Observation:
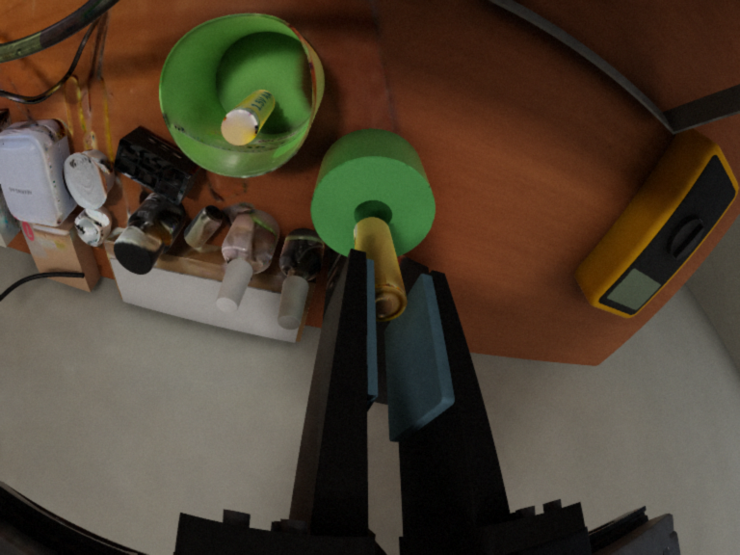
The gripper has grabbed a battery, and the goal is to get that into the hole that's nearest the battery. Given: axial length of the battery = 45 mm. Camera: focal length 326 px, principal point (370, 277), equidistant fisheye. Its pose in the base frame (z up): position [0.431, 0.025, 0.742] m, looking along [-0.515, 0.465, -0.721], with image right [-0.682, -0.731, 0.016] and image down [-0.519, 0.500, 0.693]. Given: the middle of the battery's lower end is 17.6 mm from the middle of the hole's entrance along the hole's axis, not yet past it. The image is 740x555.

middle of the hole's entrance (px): (373, 214)
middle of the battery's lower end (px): (371, 230)
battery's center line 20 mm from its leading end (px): (375, 257)
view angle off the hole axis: 33°
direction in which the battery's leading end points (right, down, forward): [-0.06, -0.58, 0.81]
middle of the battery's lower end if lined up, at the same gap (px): (374, 238)
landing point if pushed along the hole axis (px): (370, 207)
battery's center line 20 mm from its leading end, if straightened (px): (372, 264)

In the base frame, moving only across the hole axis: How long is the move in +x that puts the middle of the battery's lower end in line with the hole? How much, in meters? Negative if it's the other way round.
-0.0035

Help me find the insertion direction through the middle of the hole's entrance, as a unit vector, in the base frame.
[0.00, 0.00, -1.00]

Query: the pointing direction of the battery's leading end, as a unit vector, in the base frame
[-0.07, 0.13, -0.99]

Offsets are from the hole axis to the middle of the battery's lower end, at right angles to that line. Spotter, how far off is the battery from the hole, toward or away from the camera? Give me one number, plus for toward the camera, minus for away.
+3.8 mm

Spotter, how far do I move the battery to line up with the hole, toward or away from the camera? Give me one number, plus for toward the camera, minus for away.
-3.8 mm

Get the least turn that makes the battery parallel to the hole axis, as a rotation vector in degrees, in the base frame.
[-8, -4, 0]

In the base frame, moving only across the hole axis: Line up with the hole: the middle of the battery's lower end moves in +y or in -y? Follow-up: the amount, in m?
0.0018 m +y

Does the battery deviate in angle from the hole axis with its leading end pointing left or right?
left

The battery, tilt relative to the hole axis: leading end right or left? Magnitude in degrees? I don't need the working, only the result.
3° left

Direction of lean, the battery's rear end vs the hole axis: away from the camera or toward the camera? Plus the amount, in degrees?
8° toward

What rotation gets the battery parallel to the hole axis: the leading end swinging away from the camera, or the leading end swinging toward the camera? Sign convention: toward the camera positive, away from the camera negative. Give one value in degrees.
8
